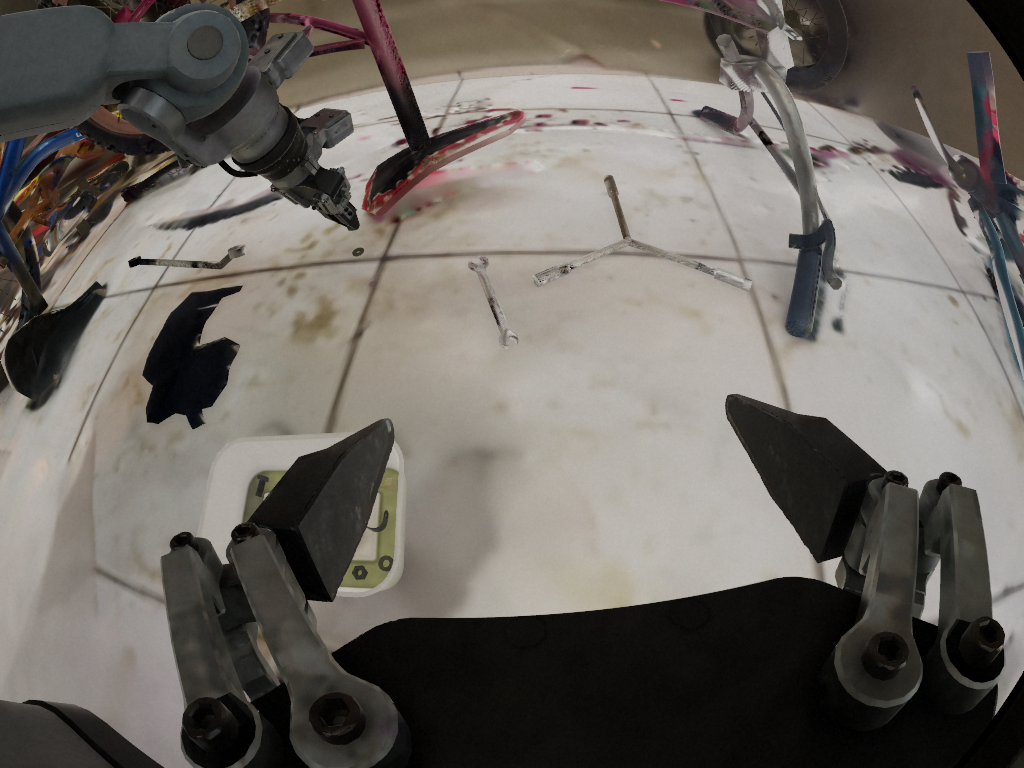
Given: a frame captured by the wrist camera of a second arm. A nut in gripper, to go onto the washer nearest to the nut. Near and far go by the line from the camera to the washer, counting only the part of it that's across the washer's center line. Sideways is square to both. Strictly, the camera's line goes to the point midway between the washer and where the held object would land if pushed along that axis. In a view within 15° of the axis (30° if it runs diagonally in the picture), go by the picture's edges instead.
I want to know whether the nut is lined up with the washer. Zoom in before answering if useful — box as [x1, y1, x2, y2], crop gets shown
[310, 170, 410, 270]
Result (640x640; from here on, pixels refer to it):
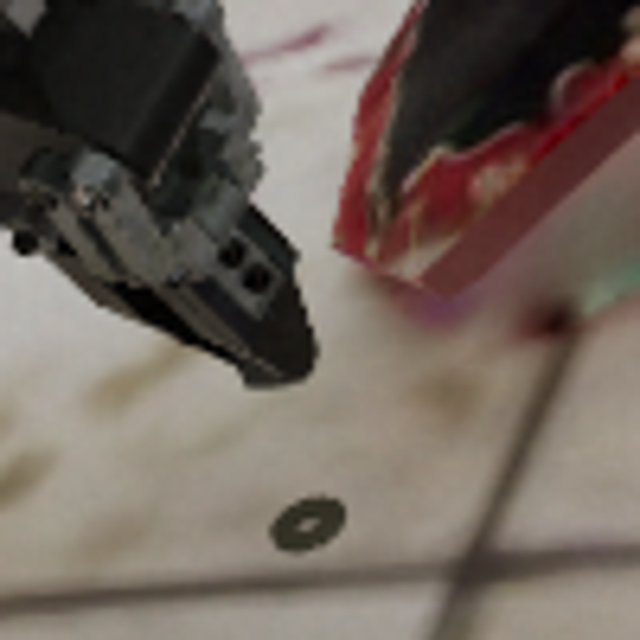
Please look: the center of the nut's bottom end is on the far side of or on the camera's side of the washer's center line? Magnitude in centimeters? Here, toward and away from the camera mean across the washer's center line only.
Unclear from this view: probably between 0.20 cm to the camera's side and 0.80 cm to the far side. A closer look or another angle would help.
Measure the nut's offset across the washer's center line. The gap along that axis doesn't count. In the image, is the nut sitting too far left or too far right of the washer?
Right
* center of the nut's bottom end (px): (277, 366)
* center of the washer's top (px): (306, 520)
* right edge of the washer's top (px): (343, 504)
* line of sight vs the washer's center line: 55 degrees
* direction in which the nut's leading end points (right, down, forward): [-0.02, 0.49, 0.87]
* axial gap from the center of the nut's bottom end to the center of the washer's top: 3.40 cm
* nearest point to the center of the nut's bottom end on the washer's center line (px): (253, 390)
